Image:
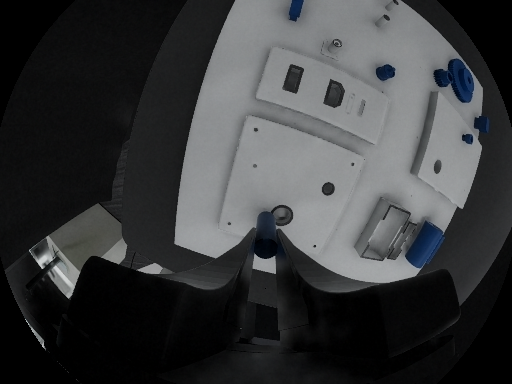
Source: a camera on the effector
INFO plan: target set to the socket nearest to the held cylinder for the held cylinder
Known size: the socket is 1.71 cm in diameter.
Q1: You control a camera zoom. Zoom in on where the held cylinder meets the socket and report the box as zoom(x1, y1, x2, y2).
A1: zoom(200, 180, 300, 280)
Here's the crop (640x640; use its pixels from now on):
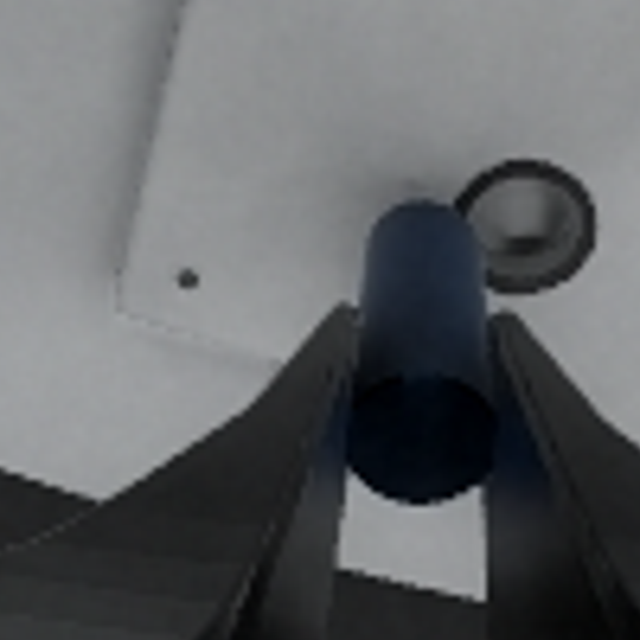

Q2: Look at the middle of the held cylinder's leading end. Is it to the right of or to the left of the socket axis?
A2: Left

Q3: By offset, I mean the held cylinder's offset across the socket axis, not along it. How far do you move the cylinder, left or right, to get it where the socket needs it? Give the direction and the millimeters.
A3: 14.5 mm right

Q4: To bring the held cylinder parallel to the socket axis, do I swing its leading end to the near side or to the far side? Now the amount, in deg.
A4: Near side, 5 degrees

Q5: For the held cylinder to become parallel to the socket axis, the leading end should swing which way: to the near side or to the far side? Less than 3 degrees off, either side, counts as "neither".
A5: Near side
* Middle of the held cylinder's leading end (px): (423, 253)
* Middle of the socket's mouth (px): (523, 230)
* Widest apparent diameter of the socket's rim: 118 px
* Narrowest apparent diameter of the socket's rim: 104 px
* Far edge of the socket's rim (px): (526, 281)
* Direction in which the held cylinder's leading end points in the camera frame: [0.06, -0.24, 0.97]
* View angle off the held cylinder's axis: 23 degrees
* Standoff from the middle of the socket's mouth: 5.8 mm
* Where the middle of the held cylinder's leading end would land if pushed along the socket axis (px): (423, 234)
